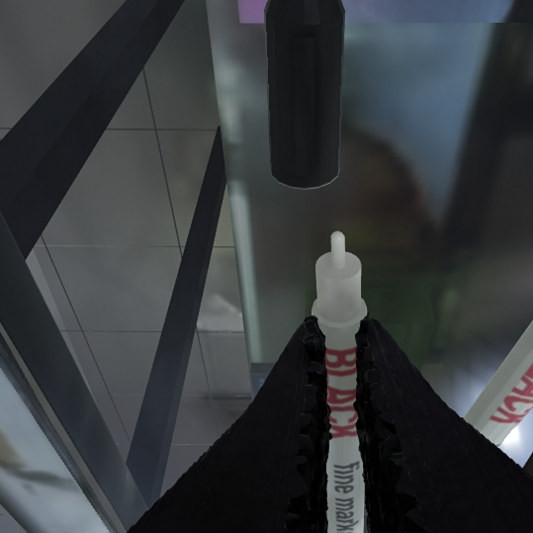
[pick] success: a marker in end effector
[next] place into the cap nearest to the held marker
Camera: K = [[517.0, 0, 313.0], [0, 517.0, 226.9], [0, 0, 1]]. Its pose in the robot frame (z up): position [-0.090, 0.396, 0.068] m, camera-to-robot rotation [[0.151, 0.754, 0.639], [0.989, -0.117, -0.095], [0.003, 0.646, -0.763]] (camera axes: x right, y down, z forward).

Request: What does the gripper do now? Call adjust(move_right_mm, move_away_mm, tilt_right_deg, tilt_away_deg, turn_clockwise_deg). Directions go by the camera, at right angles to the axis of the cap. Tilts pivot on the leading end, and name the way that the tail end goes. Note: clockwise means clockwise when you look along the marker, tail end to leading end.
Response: adjust(-5.2, 3.3, -3, 5, 0)

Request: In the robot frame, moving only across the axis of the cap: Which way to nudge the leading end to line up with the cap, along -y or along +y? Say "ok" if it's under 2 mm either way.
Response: -y

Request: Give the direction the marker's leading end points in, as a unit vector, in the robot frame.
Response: [-0.99, 0.10, -0.09]

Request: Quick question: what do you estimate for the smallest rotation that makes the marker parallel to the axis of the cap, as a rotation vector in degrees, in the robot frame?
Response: [1, 5, -3]

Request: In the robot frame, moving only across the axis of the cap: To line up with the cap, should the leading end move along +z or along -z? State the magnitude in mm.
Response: -z, 3.4 mm

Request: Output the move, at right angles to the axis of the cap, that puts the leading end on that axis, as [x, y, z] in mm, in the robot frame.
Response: [-0.8, -5.0, -3.4]
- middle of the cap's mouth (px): (305, 170)
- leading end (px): (337, 232)
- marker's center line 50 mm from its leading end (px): (342, 424)
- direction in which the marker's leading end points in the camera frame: [-0.05, -0.82, -0.57]
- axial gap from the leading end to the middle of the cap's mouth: 9.3 mm
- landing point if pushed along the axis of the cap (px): (340, 183)
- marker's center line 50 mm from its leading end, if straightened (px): (328, 404)
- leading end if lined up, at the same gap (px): (305, 218)
